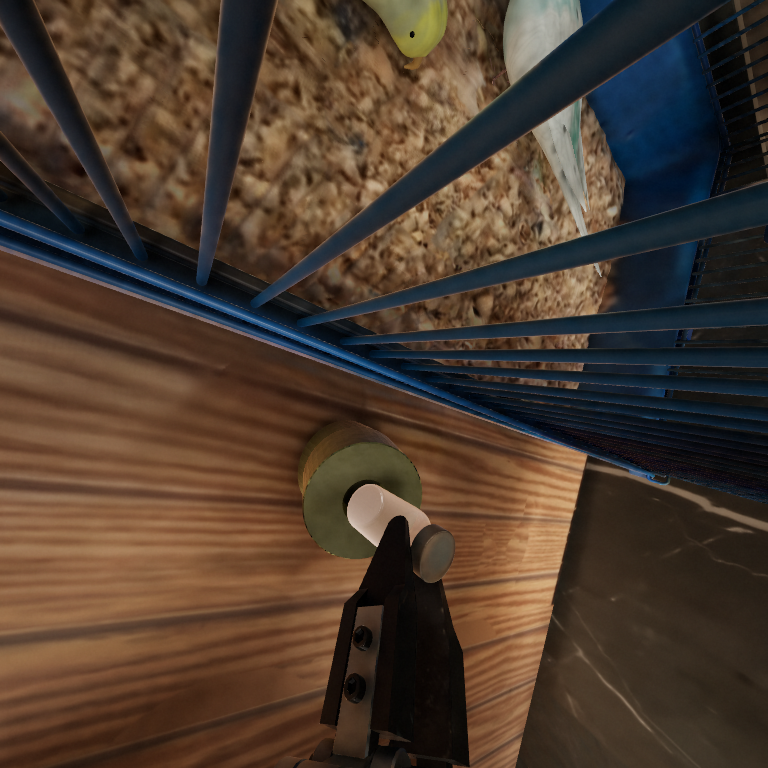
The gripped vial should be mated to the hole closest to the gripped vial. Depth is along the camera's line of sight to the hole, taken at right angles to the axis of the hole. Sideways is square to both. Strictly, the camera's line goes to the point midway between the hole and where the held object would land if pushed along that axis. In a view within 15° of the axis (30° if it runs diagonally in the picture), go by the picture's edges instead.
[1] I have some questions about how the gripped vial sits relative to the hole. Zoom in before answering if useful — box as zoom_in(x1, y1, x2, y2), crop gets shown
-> zoom_in(270, 410, 470, 610)
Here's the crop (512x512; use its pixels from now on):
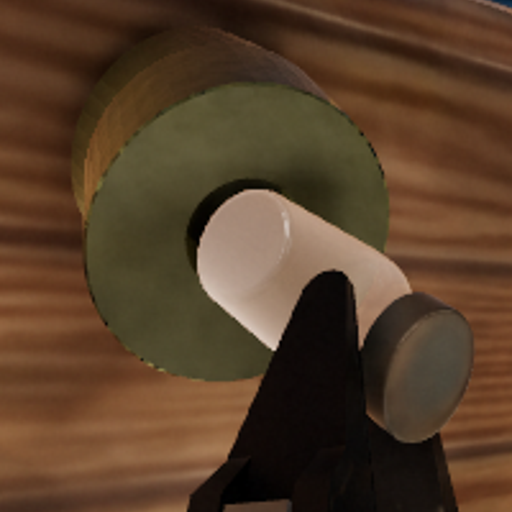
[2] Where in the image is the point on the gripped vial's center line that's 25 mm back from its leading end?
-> [320, 297]
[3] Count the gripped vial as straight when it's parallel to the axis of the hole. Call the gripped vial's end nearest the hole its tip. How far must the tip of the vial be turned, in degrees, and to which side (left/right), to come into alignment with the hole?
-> 21 degrees, right
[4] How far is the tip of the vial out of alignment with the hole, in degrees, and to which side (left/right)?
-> 21 degrees, left
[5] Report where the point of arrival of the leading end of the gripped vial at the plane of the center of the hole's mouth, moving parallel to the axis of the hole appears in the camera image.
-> [238, 230]
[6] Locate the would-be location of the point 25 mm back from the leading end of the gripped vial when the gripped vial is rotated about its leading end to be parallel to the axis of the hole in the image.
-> [271, 314]
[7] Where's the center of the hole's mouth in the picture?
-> [244, 235]
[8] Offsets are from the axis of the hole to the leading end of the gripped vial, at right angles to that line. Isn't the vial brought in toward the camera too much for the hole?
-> Yes
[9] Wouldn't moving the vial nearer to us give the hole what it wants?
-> No
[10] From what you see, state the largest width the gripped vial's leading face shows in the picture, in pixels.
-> 121
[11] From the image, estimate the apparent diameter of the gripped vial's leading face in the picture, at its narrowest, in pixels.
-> 86
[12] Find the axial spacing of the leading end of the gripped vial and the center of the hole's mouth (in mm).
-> 6
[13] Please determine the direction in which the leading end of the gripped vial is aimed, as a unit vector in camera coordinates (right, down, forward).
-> [-0.59, -0.06, 0.80]
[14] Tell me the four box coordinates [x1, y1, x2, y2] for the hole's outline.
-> [185, 178, 301, 291]
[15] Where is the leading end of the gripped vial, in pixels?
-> [243, 243]
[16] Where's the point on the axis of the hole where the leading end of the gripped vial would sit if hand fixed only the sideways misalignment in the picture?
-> [250, 248]
